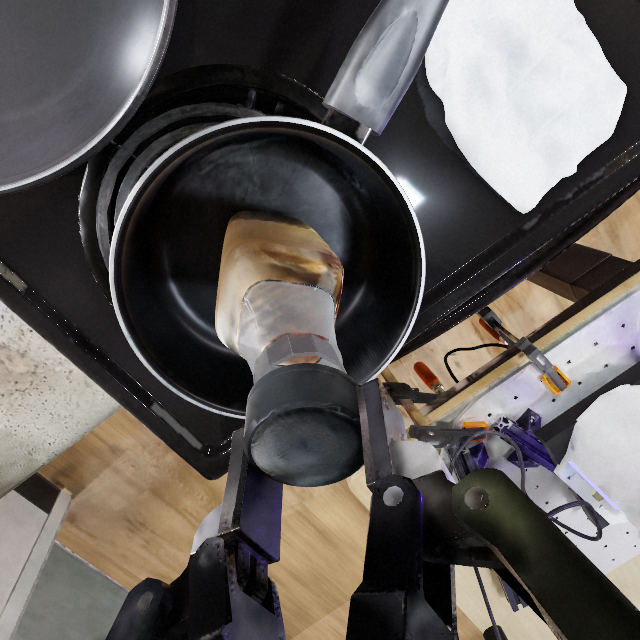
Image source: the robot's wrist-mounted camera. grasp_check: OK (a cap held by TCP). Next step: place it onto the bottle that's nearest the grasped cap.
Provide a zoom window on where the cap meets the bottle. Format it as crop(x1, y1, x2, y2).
crop(220, 310, 410, 500)
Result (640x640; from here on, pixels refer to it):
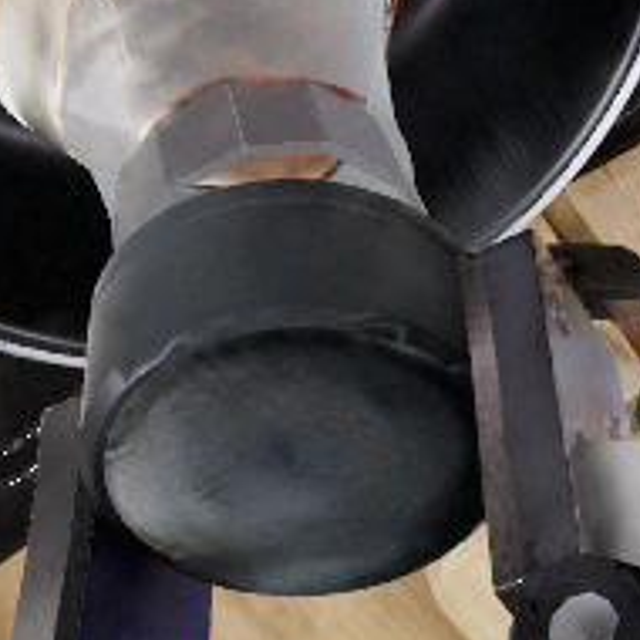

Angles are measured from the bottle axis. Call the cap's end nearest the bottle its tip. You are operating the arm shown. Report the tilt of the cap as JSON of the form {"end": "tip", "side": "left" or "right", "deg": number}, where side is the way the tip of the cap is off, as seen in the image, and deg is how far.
{"end": "tip", "side": "right", "deg": 9}

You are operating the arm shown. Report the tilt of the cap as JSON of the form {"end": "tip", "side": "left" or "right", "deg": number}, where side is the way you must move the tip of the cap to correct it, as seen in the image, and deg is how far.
{"end": "tip", "side": "left", "deg": 9}

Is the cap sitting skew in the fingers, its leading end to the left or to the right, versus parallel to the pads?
Left

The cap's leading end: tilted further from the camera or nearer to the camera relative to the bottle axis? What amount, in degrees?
10° nearer

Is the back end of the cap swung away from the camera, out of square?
Yes
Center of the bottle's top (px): (282, 289)
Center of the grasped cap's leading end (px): (292, 322)
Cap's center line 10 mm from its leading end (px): (294, 396)
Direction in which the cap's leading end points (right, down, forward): [-0.04, -0.55, 0.84]
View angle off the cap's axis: 44°
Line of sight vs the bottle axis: 32°
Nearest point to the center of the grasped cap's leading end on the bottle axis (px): (291, 321)
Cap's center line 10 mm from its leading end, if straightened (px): (307, 379)
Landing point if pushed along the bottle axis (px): (283, 290)
